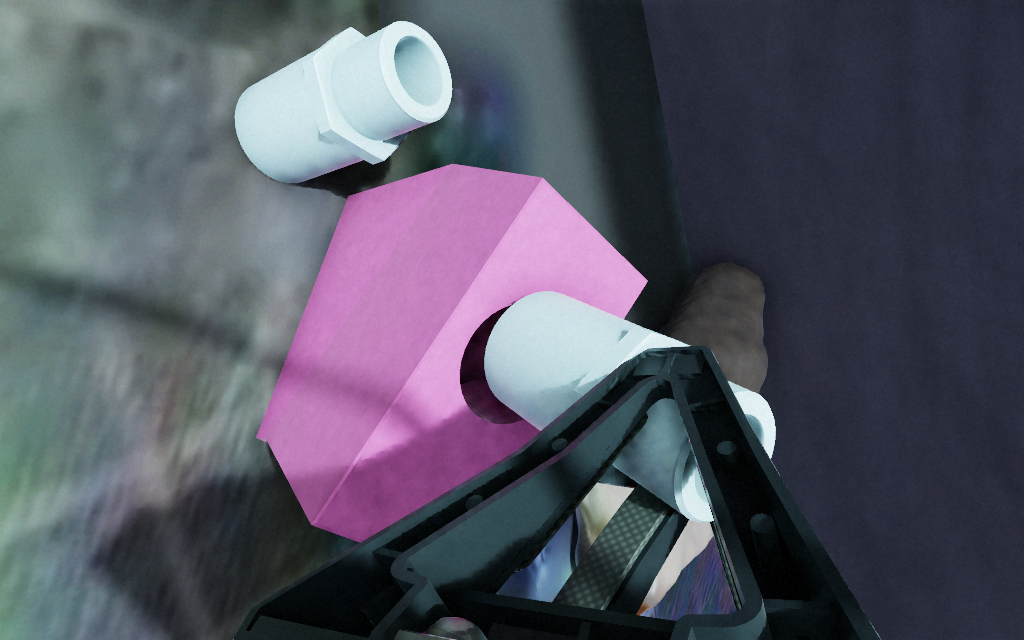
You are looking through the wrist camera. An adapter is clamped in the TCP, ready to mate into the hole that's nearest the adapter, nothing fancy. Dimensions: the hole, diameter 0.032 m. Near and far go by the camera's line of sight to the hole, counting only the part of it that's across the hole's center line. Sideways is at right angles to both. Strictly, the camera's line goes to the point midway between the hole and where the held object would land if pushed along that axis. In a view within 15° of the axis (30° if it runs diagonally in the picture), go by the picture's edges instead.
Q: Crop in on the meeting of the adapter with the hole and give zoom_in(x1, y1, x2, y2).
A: zoom_in(400, 190, 720, 510)
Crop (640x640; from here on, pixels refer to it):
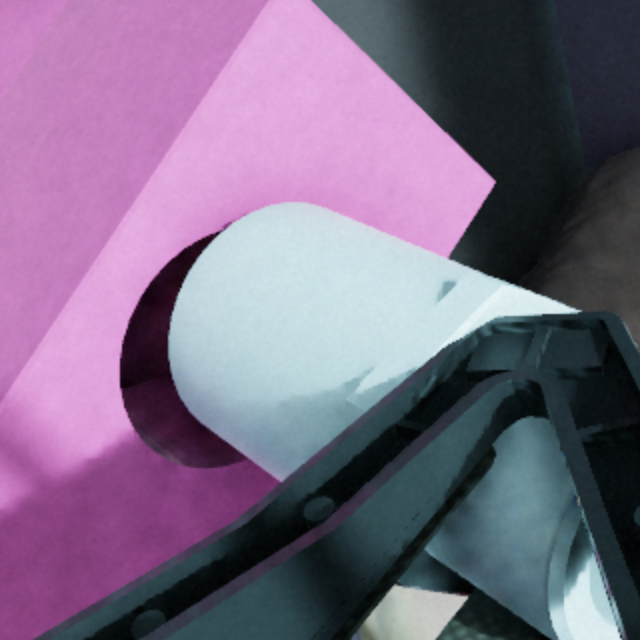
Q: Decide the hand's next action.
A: Move the adapter 5.6 mm toward the bottom of the picture and 1.8 mm to the near side. Then guide it straight in.
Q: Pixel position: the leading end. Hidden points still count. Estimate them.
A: (275, 321)
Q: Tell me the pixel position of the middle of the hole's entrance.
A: (233, 349)
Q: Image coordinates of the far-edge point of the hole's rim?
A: (315, 395)
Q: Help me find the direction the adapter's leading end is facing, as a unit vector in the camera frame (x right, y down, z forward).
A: [-0.52, -0.28, 0.81]
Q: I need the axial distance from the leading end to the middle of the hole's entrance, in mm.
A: 2.4 mm
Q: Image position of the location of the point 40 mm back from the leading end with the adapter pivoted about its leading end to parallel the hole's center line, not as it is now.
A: (496, 442)
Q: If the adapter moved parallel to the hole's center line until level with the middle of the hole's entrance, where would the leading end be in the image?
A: (264, 316)
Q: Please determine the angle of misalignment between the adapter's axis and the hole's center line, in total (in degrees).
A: 1°
